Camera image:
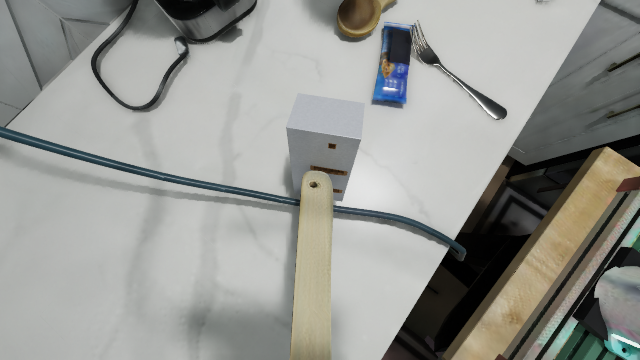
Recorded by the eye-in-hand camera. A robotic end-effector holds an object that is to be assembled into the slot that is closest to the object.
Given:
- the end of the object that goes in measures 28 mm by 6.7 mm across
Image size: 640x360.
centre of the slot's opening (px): [328, 171]
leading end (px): [316, 172]
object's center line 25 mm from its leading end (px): [316, 193]
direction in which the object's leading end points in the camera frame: [0.00, -0.74, 0.67]
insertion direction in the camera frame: [0.17, -0.84, 0.52]
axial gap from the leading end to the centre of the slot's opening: 3.9 mm
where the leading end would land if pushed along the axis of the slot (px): [317, 169]
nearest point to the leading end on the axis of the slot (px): [328, 174]
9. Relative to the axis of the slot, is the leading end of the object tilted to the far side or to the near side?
far side
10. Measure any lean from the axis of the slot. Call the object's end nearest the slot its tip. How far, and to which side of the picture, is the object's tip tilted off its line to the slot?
9° to the left
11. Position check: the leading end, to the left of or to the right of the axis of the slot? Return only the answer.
left
